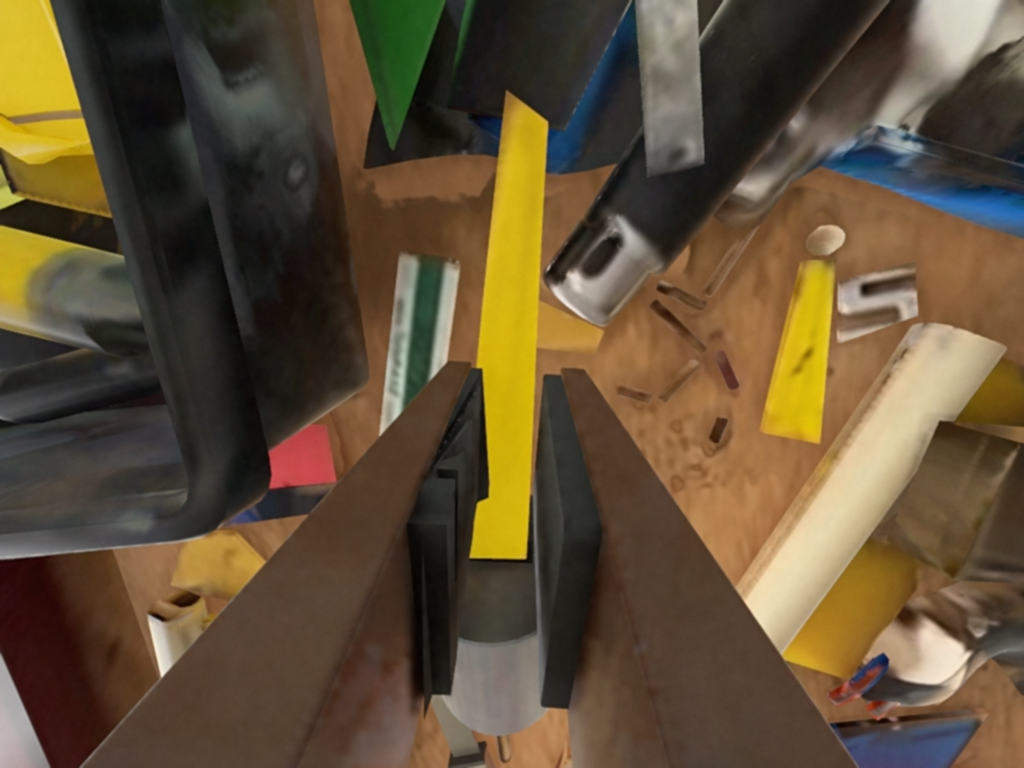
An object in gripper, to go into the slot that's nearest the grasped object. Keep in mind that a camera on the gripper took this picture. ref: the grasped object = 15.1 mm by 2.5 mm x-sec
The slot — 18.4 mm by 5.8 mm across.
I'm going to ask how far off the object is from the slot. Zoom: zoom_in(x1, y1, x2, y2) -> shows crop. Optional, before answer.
zoom_in(300, 330, 630, 660)
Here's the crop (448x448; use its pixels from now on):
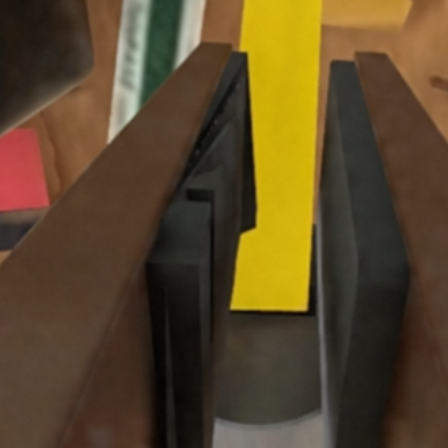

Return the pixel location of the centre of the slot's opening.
[264, 298]

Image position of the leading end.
[260, 303]

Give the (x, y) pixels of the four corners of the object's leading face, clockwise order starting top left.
[214, 297], [305, 298], [306, 310], [213, 309]

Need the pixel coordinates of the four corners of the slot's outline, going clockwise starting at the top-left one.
[215, 282], [316, 286], [316, 316], [209, 312]

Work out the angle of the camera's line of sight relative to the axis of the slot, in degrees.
35

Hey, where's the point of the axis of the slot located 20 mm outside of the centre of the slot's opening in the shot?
[259, 217]

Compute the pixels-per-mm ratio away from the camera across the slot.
5.2

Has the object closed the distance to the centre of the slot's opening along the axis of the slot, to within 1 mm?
no

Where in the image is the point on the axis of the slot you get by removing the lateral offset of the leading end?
[263, 283]

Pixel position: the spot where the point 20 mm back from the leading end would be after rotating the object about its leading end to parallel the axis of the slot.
[254, 216]

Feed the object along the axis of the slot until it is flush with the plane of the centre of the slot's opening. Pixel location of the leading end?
[261, 319]

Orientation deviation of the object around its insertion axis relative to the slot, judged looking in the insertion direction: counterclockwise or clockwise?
counterclockwise

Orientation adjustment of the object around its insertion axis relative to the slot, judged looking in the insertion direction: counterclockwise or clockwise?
clockwise

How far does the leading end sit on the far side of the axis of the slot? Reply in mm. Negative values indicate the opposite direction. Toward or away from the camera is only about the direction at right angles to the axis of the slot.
-3.8

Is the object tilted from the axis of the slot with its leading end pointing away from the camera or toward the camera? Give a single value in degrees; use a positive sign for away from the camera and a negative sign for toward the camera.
-11

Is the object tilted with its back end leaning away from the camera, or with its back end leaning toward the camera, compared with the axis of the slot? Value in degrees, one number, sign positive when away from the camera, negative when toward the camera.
11

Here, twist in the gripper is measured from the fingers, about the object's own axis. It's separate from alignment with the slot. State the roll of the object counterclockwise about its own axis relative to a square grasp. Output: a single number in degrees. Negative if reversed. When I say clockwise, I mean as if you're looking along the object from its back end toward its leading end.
6
